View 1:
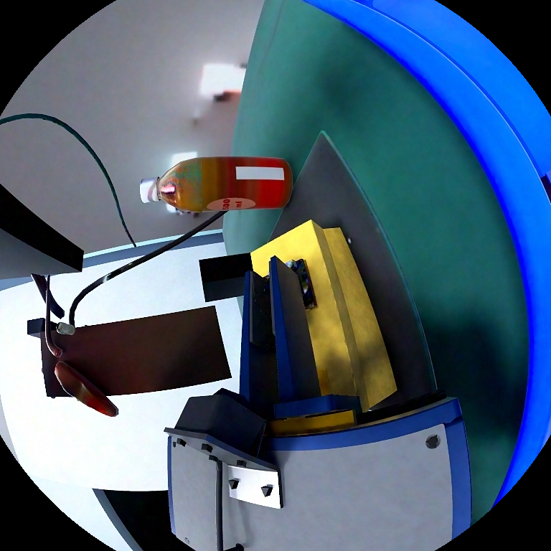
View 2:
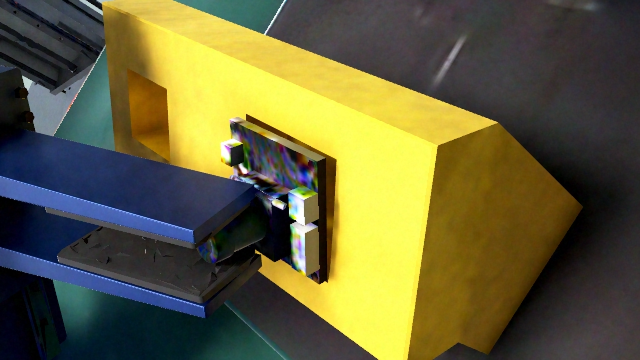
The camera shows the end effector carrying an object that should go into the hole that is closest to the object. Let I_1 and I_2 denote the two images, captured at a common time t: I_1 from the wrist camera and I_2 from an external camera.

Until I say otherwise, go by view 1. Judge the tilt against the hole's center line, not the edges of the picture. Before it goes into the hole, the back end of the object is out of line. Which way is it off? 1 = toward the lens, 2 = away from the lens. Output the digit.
1

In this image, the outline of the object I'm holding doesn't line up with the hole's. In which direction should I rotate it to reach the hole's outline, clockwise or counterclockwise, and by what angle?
Clockwise, 2°.
